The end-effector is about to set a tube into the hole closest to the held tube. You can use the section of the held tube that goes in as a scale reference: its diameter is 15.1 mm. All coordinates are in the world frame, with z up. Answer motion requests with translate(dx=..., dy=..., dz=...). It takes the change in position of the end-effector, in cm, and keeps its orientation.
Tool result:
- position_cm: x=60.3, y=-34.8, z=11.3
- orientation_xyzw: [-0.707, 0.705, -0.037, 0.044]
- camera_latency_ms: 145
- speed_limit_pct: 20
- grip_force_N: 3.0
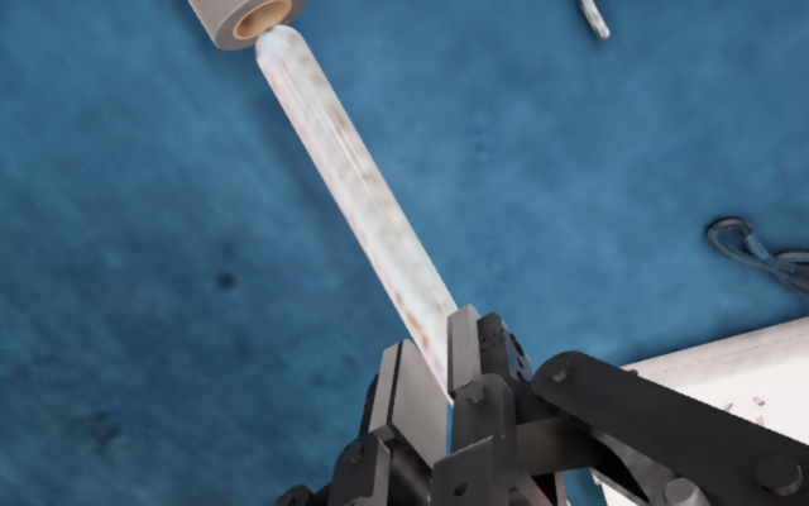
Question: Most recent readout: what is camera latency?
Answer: 145 ms

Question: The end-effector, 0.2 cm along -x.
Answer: translate(dx=-0.2, dy=0.0, dz=0.0)
